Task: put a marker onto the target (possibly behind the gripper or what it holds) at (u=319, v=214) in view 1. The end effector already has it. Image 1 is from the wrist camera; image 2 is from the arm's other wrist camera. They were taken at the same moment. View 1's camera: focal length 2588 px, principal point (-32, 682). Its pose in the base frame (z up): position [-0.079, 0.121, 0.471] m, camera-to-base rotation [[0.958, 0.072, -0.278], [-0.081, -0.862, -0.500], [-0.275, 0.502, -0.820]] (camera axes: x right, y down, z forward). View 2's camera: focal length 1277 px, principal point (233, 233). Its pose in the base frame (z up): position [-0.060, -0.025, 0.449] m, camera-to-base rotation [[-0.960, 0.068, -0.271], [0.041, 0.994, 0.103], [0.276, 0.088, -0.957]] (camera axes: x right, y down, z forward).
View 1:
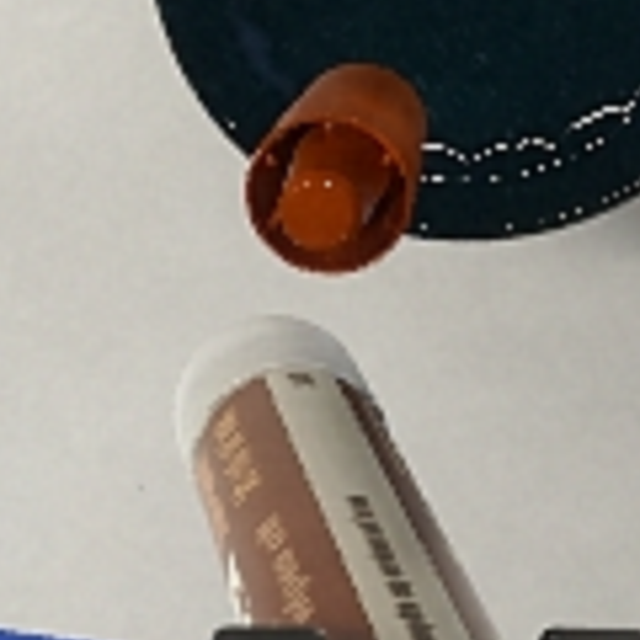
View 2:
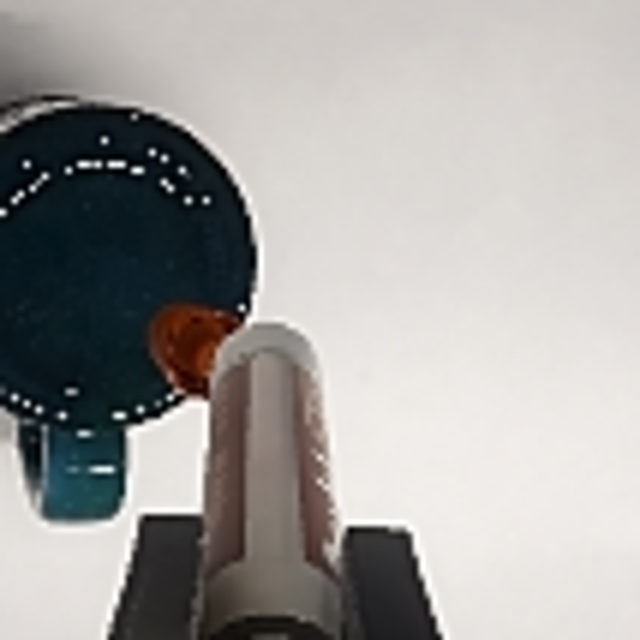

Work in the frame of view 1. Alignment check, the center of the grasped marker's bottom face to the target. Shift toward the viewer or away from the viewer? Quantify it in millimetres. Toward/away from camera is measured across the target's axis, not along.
Toward, 4.2 mm
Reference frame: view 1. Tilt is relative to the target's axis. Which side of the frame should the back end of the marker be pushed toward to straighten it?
Left
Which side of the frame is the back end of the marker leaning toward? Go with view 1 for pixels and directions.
Right
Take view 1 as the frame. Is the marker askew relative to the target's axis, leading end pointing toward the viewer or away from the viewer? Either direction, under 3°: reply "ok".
Away
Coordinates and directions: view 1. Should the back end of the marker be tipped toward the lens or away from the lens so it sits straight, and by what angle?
Away from the lens, 13.7°
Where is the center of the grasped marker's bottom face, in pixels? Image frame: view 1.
(268, 406)
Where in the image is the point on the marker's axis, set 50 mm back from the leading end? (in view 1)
(349, 598)
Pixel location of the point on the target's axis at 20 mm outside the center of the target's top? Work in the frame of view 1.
(286, 286)
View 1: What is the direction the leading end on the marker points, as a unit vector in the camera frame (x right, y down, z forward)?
[-0.02, -0.39, 0.92]
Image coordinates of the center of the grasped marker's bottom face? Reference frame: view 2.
(266, 372)
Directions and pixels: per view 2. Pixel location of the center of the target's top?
(216, 360)
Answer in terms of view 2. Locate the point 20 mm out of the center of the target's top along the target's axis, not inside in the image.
(245, 381)
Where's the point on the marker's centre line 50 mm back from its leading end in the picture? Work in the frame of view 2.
(268, 502)
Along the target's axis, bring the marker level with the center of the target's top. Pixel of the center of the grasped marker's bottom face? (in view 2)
(208, 335)
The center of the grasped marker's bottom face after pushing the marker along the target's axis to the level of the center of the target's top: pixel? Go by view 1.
(331, 260)
